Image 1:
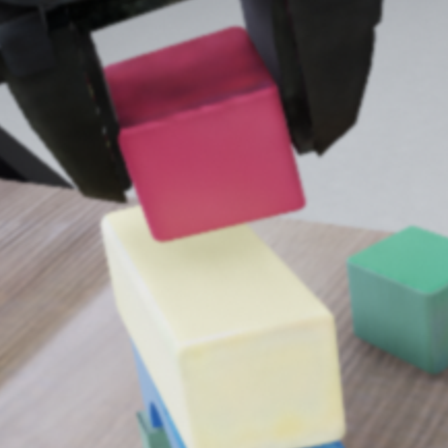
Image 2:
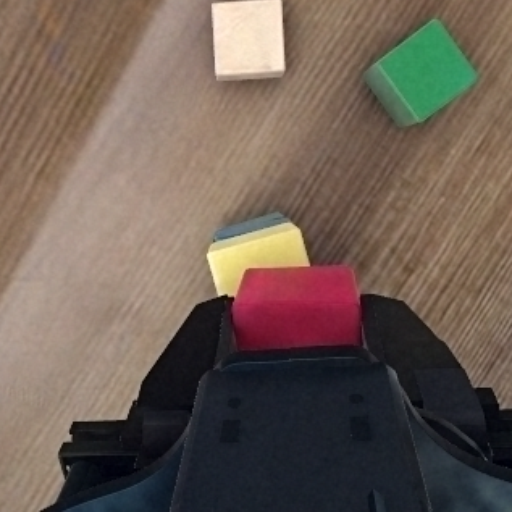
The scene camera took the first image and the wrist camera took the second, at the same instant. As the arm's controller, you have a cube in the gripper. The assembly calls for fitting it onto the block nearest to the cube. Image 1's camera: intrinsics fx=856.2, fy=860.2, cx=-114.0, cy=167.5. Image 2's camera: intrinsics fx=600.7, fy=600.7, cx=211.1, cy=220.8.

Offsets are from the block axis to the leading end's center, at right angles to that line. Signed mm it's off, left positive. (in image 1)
-5 mm
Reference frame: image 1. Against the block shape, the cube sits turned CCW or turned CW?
CW
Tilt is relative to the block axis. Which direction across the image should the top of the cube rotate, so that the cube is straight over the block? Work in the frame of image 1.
Right
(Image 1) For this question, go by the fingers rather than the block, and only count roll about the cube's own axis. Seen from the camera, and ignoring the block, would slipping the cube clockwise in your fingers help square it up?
No
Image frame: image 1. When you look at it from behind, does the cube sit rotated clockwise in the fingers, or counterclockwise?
clockwise
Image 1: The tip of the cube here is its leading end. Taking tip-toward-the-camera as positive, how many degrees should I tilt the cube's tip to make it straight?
10 degrees
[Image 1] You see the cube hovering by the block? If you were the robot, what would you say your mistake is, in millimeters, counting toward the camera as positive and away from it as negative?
-8 mm
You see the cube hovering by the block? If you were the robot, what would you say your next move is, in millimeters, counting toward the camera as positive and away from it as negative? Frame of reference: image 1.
+8 mm
